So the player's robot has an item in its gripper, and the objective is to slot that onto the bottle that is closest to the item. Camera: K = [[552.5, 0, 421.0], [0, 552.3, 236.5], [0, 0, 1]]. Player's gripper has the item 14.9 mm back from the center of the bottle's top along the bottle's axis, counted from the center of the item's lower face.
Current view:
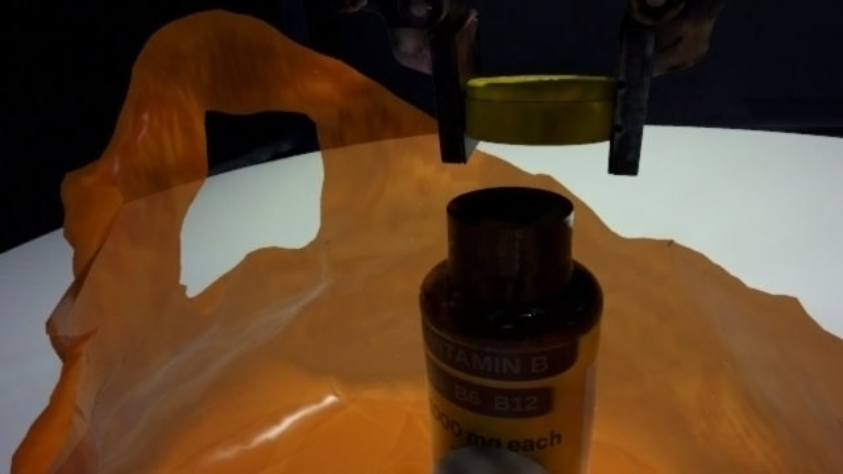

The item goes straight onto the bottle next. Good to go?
Not yet. Swing the item's rear end 4.9 degrees towards the camera, pivoting on its leading end. Shift the item 0.0076 m left and 0.0160 m towards the camera. Then push it straight on.
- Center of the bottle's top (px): (509, 205)
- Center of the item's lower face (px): (539, 134)
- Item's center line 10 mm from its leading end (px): (541, 96)
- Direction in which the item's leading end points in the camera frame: [0.02, 0.95, 0.31]
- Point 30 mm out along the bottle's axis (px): (509, 87)
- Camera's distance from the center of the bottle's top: 14.6 cm
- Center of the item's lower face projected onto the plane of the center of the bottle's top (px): (537, 186)
